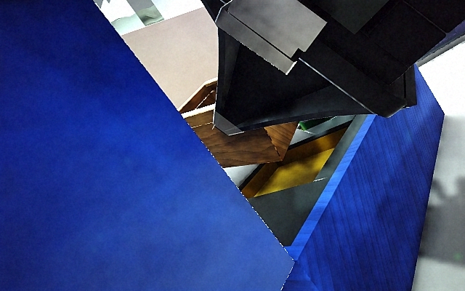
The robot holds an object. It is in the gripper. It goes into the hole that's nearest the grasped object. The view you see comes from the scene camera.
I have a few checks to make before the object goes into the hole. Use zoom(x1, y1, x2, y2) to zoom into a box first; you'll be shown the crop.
zoom(120, 31, 380, 291)
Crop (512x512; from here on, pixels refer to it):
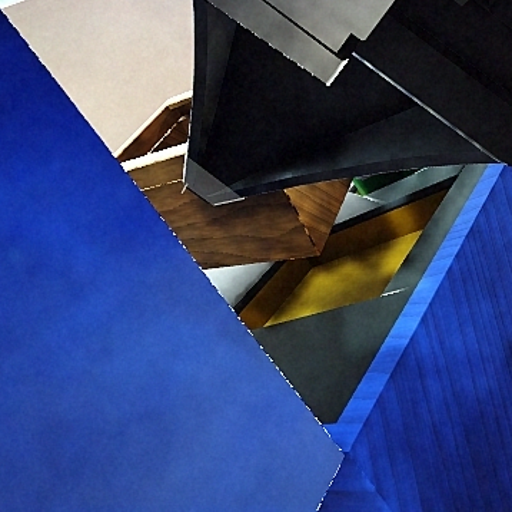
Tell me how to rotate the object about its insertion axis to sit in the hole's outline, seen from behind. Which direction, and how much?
Clockwise, 6 degrees
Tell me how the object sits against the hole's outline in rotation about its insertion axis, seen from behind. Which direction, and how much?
Counterclockwise, 6 degrees
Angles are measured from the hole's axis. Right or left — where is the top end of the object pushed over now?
It is pushed over to the right.
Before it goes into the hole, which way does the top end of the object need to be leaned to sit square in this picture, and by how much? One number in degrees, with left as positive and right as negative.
5°
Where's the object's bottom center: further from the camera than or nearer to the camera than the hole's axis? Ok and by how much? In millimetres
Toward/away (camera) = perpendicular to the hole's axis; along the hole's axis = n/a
22.1 mm further
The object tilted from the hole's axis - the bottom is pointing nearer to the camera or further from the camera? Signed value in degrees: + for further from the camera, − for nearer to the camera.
18
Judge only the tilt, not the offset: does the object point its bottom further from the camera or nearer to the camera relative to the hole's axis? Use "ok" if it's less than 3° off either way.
Further
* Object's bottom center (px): (259,213)
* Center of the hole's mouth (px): (325,261)
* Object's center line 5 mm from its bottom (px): (252,199)
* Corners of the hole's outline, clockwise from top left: (294,241), (458,174), (379,295), (202,342)
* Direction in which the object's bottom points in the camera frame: [0.47, 0.77, 0.43]
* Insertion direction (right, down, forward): [0.58, 0.81, 0.13]
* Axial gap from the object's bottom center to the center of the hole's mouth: 16.1 mm
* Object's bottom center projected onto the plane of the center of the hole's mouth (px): (291,258)
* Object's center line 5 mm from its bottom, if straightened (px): (249,199)
